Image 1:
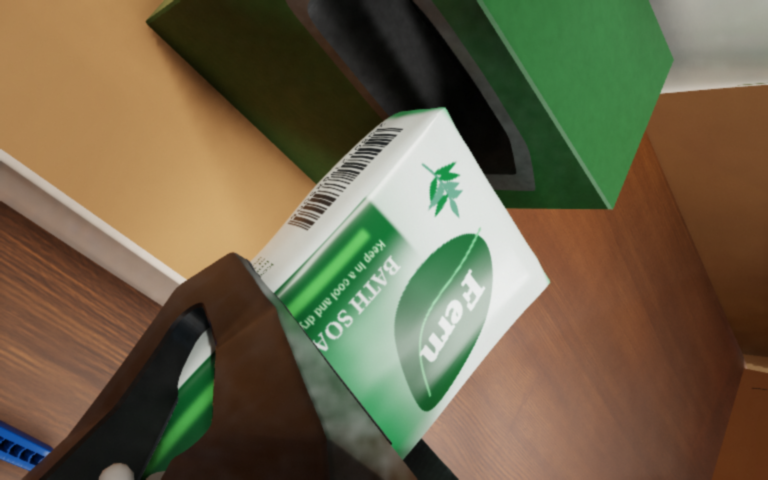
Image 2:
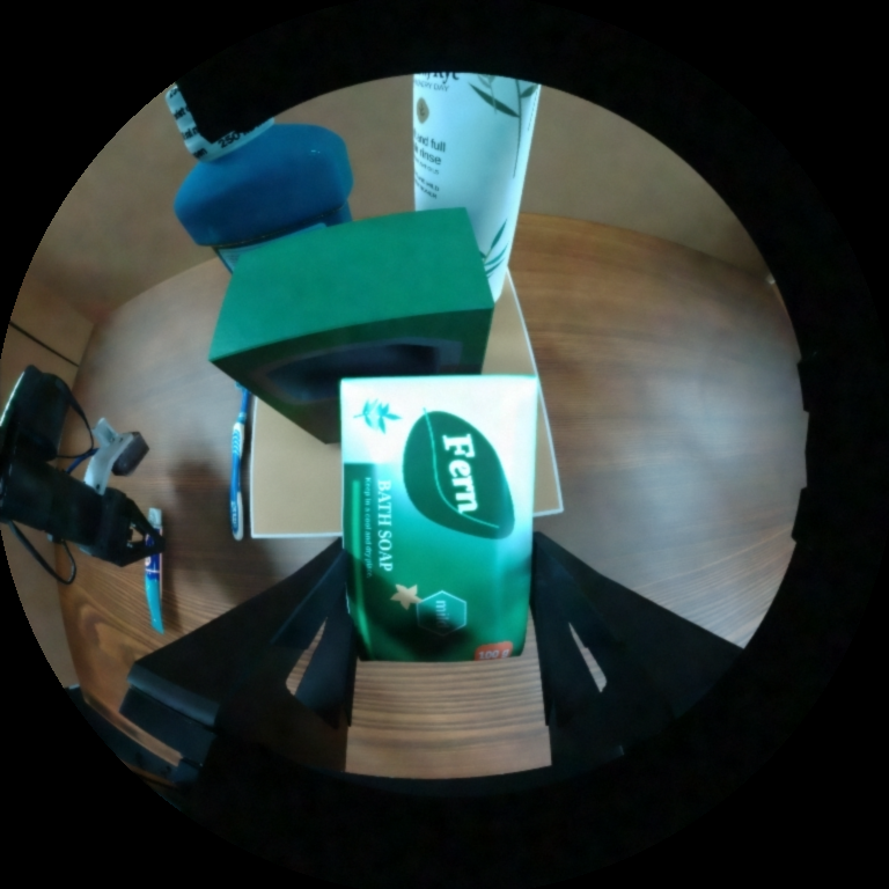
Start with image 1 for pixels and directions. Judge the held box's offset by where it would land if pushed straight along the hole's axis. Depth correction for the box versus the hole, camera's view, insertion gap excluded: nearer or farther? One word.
nearer
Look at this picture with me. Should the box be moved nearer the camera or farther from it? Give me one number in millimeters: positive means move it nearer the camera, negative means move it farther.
+14.4 mm
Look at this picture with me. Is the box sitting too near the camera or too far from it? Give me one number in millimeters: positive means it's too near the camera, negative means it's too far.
-14.4 mm
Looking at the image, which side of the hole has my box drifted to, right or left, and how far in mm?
Right, 22.6 mm
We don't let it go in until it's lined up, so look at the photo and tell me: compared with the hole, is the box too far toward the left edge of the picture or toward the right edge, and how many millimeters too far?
Toward the right edge, 22.6 mm
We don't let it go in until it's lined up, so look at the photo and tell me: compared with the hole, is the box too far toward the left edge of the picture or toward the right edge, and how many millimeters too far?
Toward the right edge, 22.6 mm
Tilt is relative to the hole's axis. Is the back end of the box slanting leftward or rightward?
It slants leftward.
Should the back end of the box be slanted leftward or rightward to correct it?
It should be slanted rightward.
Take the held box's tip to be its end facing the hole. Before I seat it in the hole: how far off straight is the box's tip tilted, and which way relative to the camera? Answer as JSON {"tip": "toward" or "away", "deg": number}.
{"tip": "toward", "deg": 6}
